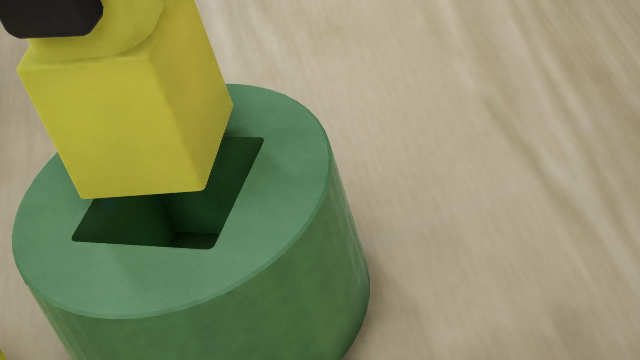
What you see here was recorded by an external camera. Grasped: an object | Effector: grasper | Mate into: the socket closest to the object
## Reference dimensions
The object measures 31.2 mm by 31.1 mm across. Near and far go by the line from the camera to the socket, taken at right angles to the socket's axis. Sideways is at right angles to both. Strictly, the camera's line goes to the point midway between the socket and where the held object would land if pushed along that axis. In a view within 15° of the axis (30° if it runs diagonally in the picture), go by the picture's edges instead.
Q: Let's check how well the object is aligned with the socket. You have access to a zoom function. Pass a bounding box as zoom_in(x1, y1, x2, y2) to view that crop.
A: zoom_in(0, 0, 350, 350)
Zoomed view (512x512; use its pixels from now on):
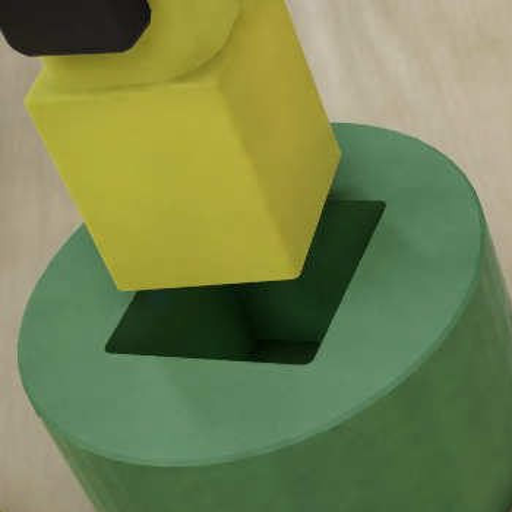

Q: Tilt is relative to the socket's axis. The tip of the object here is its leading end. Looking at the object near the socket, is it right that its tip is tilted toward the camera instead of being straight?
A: Yes

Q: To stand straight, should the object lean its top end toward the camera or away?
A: toward

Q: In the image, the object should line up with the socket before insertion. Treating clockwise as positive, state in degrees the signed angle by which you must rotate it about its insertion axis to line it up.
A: +8°

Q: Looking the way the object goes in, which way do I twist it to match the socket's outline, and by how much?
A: Clockwise, 8°

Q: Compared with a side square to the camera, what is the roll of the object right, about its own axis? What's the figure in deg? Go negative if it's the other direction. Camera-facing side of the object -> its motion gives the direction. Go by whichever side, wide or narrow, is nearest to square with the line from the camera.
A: -30

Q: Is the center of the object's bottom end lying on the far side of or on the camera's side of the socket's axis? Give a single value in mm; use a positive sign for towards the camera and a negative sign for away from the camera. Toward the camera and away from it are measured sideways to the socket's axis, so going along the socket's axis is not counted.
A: -7.6
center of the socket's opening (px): x=247, y=275
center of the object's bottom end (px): x=232, y=221
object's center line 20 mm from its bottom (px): x=190, y=123
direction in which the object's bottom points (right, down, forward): [0.24, 0.74, 0.63]
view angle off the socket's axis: 51 degrees
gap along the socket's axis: 5.5 mm
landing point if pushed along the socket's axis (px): x=243, y=245
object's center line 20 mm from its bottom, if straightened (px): x=190, y=125
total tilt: 2 degrees
